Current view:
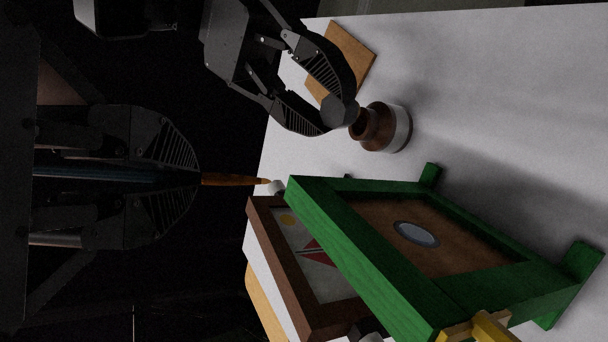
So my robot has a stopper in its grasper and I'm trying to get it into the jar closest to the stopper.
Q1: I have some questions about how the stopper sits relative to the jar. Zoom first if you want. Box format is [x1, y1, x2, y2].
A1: [290, 60, 390, 160]
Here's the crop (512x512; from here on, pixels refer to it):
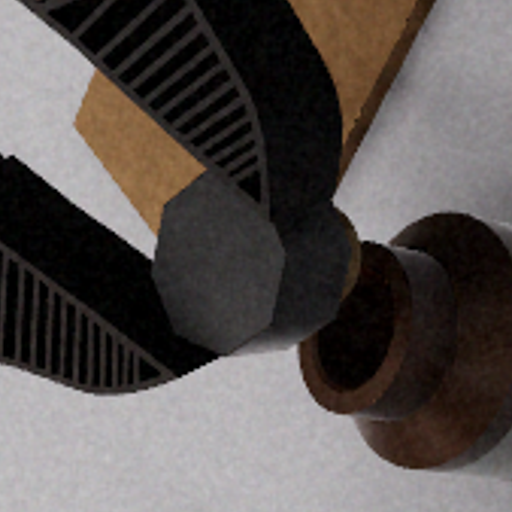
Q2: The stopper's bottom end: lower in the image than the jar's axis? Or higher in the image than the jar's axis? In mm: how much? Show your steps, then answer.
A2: Leading end at (320,256), jar at (351,327)
Gap along the axis ≈ 17.1 mm
Pushed straight in, it lands at (390,270)
Its miss has a component of 63.4 px up in the image
Scale that way ≈ 5.28 px/mm
Offset = 63.4 / 5.28 = 12.0 mm
=> 12.0 mm higher
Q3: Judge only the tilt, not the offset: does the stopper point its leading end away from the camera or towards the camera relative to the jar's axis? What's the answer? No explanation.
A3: Away
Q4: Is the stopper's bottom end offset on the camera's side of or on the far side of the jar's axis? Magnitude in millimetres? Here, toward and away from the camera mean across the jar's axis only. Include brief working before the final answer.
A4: Leading end at (320,256), jar at (351,327)
Gap along the axis ≈ 17.1 mm
Pushed straight in, it lands at (390,270)
Its miss has a component of 26.0 px towards the camera
Scale that way ≈ 3.33 px/mm
Offset = 26.0 / 3.33 = 7.8 mm
=> 7.8 mm to the camera's side
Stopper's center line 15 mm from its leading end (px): (267,260)
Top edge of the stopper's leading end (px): (326,201)
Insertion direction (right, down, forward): [0.86, 0.06, 0.51]
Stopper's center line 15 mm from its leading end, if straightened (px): (255,243)
